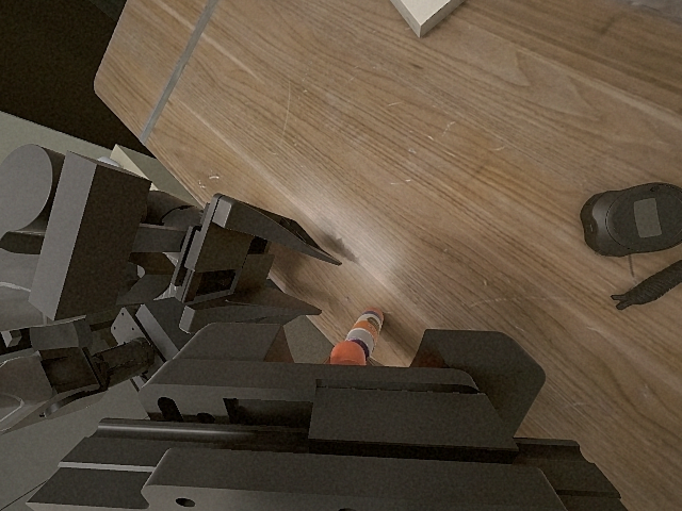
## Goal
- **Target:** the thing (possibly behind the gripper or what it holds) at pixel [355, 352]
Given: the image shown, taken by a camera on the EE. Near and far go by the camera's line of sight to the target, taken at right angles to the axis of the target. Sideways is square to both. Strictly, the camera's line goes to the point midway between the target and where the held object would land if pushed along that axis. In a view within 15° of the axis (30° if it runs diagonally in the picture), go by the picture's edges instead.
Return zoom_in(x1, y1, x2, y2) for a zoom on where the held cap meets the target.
zoom_in(300, 300, 410, 410)
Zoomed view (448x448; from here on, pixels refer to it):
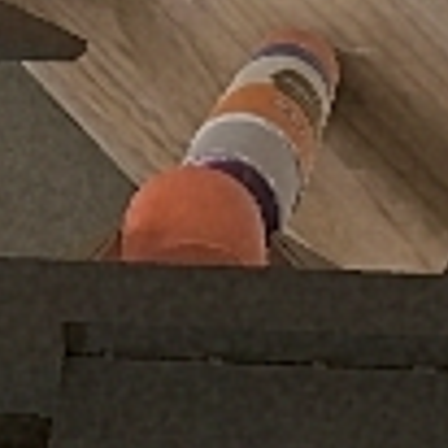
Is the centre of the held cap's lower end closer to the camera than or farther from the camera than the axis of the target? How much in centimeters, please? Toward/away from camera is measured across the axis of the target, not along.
Farther, 0.2 cm
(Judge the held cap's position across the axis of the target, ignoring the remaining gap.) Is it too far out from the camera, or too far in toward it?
Too far out from the camera, 2 mm.
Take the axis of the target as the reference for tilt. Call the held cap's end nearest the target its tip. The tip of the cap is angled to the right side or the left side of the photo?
It is angled to the left side.
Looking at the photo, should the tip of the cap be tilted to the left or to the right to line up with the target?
To the right.
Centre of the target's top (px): (224, 212)
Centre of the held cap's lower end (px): (193, 232)
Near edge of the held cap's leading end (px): (223, 172)
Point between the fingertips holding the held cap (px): (188, 250)
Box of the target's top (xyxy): [166, 151, 284, 273]
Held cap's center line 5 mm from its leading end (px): (193, 247)
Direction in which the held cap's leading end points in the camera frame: [0.03, -0.09, 1.00]
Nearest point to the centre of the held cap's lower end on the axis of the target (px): (213, 234)
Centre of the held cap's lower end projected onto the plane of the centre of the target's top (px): (205, 210)
